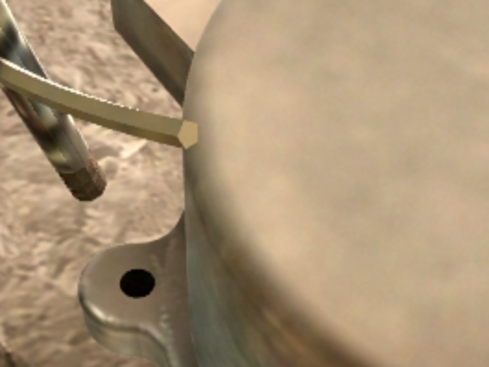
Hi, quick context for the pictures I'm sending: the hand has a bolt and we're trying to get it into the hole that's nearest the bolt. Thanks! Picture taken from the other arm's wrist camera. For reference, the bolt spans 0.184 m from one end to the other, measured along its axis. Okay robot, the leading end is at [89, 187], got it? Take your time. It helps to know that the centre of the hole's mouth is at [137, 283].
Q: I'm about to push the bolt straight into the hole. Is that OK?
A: Not yet. Swing the bolt's tail end 12.2 deg right and 5.7 deg away from the camera, pivoting on its leading end. Move the bolt 4 mm right and 1 mm away from the camera. Then push it straight in.
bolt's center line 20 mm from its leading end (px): [34, 97]
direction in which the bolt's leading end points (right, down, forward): [0.15, 0.33, 0.93]
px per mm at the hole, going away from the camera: 5.0
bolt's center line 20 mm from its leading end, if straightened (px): [67, 77]
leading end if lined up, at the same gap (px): [120, 174]
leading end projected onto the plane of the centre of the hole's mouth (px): [111, 294]
